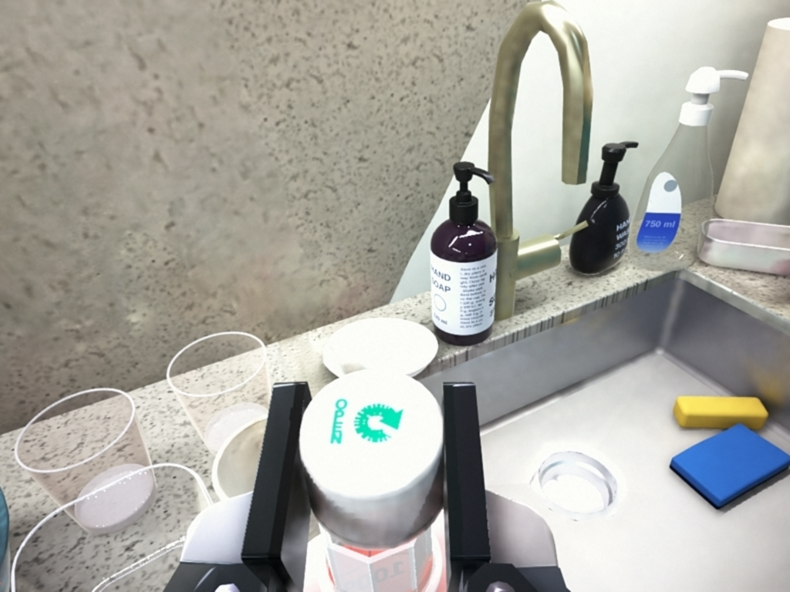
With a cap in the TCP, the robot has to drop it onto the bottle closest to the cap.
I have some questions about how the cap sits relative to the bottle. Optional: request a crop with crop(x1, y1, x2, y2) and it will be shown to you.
crop(250, 322, 520, 592)
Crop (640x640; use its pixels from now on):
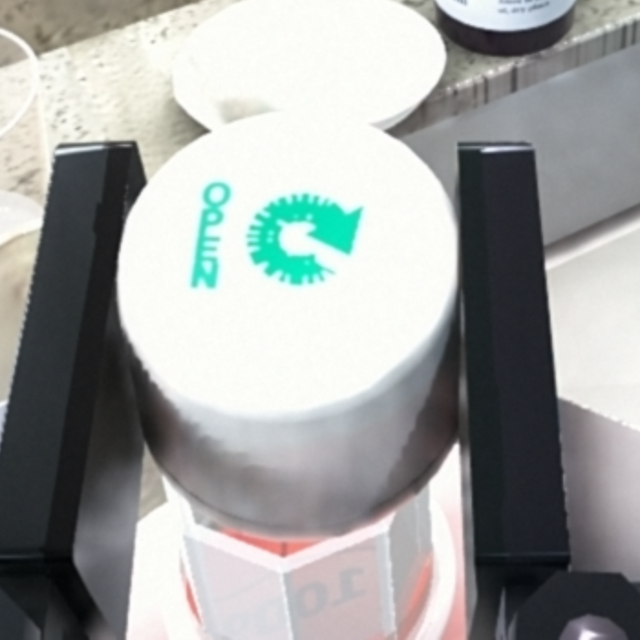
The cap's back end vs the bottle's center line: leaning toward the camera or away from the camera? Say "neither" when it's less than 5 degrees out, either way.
toward
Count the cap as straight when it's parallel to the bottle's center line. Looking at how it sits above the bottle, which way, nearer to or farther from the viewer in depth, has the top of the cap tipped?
Toward the viewer
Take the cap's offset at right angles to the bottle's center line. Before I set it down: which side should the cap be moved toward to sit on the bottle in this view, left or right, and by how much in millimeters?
Left, 2.2 millimeters
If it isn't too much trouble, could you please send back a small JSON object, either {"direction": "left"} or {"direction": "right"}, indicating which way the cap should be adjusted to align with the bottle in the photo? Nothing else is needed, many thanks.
{"direction": "left"}
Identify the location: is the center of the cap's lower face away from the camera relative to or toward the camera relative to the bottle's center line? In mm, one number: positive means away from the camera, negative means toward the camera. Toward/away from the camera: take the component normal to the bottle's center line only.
+1.8
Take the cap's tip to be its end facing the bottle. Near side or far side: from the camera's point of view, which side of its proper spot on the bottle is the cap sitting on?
Far side
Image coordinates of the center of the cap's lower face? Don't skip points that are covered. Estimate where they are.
(304, 371)
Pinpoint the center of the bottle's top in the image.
(291, 441)
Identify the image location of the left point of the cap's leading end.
(136, 398)
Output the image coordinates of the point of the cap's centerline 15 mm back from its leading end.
(295, 296)
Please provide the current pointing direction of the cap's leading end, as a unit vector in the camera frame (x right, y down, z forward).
[0.03, 0.69, 0.72]
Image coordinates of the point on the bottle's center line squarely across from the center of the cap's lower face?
(283, 390)
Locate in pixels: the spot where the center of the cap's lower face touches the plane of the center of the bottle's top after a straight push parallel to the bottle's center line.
(310, 423)
